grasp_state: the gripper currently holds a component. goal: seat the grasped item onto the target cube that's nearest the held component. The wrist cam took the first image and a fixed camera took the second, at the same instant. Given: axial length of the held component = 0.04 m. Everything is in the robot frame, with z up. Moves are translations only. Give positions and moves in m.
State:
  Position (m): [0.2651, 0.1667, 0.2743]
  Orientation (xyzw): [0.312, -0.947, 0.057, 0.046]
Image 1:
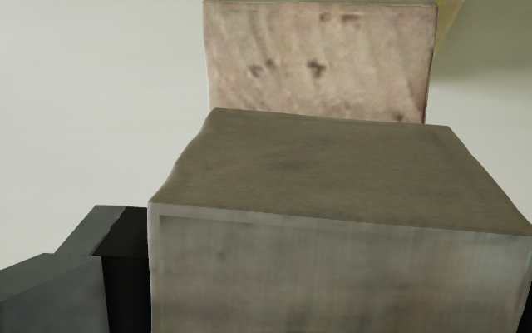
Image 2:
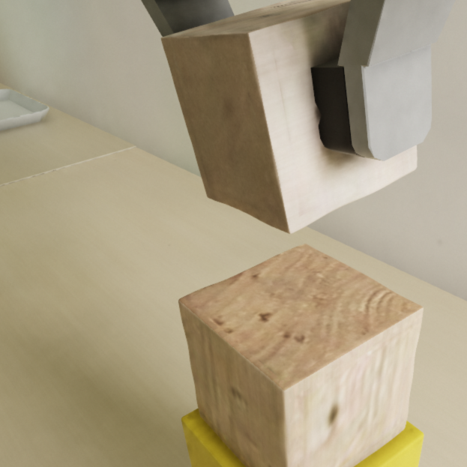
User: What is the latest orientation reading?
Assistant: [0.312, -0.947, 0.057, 0.046]
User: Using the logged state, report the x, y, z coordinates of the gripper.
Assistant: [0.2651, 0.1667, 0.2743]
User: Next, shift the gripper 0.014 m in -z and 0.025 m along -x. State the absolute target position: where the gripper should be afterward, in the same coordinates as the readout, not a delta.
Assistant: [0.2401, 0.1667, 0.2603]
